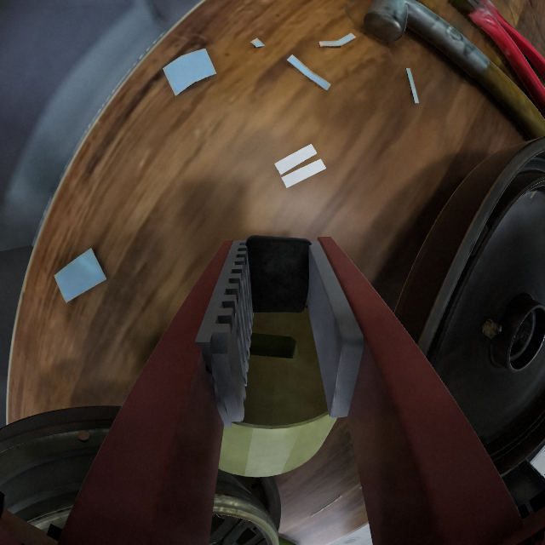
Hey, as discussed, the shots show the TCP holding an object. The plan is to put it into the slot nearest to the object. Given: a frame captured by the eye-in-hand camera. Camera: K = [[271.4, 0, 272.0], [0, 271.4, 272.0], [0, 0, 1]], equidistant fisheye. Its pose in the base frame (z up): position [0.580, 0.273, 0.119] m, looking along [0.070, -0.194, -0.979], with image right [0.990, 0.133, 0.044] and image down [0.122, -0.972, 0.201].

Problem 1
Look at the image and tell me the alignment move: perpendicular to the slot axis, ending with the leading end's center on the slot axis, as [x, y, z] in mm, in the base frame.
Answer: [-2.1, 0.3, -1.2]
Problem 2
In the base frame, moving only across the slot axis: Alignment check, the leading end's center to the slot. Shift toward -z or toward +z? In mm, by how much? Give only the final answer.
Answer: -z, 1.2 mm
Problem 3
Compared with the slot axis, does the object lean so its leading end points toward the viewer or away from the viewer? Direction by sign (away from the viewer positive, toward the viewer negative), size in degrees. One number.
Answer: 1
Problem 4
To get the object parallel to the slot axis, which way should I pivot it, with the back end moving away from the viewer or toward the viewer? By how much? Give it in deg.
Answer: away, 1 deg
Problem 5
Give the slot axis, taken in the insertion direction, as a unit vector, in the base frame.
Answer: [0.00, -0.97, -0.24]
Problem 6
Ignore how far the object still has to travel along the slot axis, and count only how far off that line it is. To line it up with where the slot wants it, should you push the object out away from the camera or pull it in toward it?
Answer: Push out
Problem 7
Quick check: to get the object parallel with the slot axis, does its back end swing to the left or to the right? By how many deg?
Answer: right, 6 deg
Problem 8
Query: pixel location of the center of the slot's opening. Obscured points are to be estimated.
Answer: [263, 344]
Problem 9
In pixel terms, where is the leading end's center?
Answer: [276, 311]
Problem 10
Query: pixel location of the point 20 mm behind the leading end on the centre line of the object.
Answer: [280, 243]
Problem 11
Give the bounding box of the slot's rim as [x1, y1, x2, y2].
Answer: [228, 331, 297, 358]
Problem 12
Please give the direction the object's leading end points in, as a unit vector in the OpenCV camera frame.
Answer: [-0.04, 0.90, 0.43]
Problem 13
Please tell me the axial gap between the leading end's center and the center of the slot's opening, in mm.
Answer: 13.8 mm
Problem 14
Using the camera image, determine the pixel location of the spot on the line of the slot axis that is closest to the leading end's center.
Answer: [269, 307]
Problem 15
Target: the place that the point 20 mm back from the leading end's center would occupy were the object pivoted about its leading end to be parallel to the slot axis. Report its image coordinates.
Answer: [288, 244]
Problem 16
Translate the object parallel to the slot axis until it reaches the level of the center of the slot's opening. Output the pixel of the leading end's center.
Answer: [270, 347]
